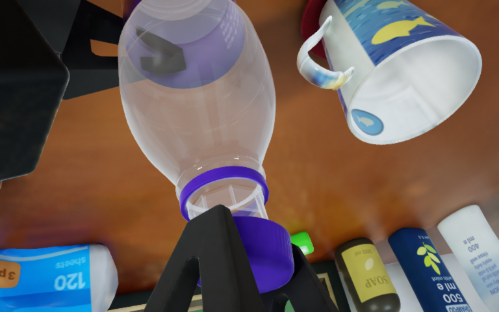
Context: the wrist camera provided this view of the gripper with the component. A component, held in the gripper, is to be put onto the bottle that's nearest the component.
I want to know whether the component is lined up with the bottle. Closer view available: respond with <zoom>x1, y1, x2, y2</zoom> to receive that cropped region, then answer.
<zoom>170, 142, 340, 312</zoom>
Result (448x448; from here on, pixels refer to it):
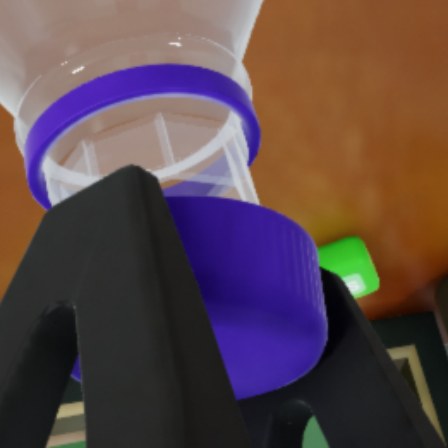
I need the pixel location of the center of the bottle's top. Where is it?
(163, 231)
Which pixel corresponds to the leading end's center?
(188, 262)
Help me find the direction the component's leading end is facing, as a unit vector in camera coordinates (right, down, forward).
[-0.02, -0.77, 0.64]
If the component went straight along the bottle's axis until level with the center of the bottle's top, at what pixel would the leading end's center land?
(179, 226)
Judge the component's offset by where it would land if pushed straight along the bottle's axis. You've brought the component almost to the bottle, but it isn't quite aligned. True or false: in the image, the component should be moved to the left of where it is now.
True
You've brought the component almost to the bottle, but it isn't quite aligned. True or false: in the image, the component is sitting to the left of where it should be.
False
